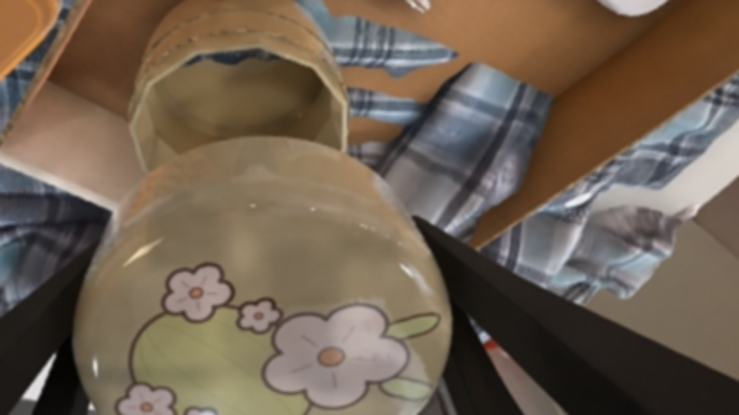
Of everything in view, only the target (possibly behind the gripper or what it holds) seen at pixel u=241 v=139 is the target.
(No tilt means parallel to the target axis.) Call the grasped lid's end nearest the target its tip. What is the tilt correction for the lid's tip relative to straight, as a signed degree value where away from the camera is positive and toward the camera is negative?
-12°

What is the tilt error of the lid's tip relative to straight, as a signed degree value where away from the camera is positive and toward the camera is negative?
+12°

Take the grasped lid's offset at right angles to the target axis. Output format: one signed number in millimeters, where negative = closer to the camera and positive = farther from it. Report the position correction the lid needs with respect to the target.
-5.5

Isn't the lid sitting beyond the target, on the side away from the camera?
Yes

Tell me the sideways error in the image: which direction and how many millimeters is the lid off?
Right, 3.1 mm

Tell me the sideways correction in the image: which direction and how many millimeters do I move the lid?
Left, 3.1 mm

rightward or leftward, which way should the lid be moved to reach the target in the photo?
leftward
